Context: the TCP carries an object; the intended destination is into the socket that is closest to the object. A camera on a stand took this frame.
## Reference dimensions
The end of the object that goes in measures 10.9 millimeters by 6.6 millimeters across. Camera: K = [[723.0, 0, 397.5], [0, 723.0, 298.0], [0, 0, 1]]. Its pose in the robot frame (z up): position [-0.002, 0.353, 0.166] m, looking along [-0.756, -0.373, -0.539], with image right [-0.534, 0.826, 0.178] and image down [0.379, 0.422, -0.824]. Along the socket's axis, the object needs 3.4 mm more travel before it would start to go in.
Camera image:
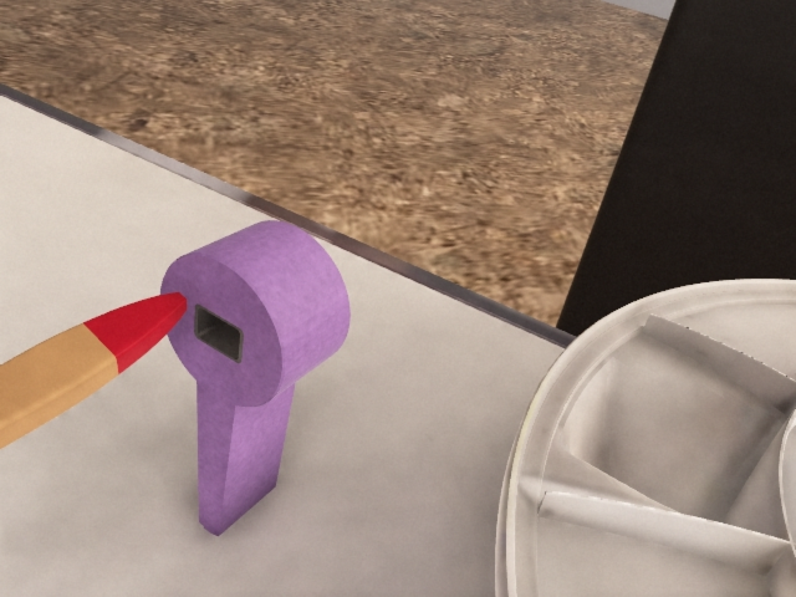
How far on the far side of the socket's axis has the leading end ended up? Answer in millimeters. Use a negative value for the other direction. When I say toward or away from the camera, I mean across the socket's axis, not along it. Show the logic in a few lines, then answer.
Leading end at (182, 300), socket at (218, 333)
Gap along the axis ≈ 3.4 mm
Pushed straight in, it lands at (194, 294)
Its miss has a component of 1.2 px away from the camera
Scale that way ≈ 2.75 px/mm
Offset = 1.2 / 2.75 = 0.4 mm
Answer: 0.4
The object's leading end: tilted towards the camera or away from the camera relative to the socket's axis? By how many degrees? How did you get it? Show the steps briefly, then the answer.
Leading end at (182, 300)
30 mm back along its center line: (52, 376)
If it were straight, that would be at (58, 363)
The difference has a component of 15.8 px away from the camera
At about 2.46 px/mm, that's 15.8 / 2.46 = 6.4 mm
Its back end leans asin(6.4 / 30) = 12° that way, so its leading end points towards the camera
Answer: towards, 12°
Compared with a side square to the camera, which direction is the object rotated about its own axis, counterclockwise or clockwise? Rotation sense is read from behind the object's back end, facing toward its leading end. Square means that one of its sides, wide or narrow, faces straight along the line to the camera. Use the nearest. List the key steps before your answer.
Across its leading end, its midline runs from (176, 295) to (188, 306)
Square to the camera, that would run from (177, 292) to (187, 308)
So it's rolled about 34° counterclockwise
Answer: counterclockwise
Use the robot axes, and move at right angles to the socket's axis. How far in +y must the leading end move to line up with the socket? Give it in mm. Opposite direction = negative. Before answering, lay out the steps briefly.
Move down in the image ≈ 9.9 mm, along [0.00, 0.72, -0.69]
Move away from the camera ≈ -0.4 mm, along [0.00, -0.69, -0.72]
y: 9.9 × 0.72 + -0.4 × -0.69 = 7.4 mm
Answer: 7.4
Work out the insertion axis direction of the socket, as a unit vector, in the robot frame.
[-1.00, 0.00, 0.00]
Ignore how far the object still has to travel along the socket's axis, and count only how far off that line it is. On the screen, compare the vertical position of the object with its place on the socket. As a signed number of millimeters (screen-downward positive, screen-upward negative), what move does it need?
+9.9 mm
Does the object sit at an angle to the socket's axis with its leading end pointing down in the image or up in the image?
up
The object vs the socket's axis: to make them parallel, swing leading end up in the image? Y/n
no
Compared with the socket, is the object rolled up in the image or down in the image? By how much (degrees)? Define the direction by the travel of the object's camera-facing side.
down, 11°
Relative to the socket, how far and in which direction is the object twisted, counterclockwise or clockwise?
It's twisted 11° clockwise.
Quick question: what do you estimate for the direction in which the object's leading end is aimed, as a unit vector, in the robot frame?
[-0.98, 0.11, 0.19]
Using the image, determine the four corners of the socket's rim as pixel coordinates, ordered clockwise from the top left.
(198, 306), (240, 331), (238, 361), (197, 336)
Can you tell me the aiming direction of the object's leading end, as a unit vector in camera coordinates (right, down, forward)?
[0.65, -0.48, 0.59]
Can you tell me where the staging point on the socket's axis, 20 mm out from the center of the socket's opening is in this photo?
(145, 375)
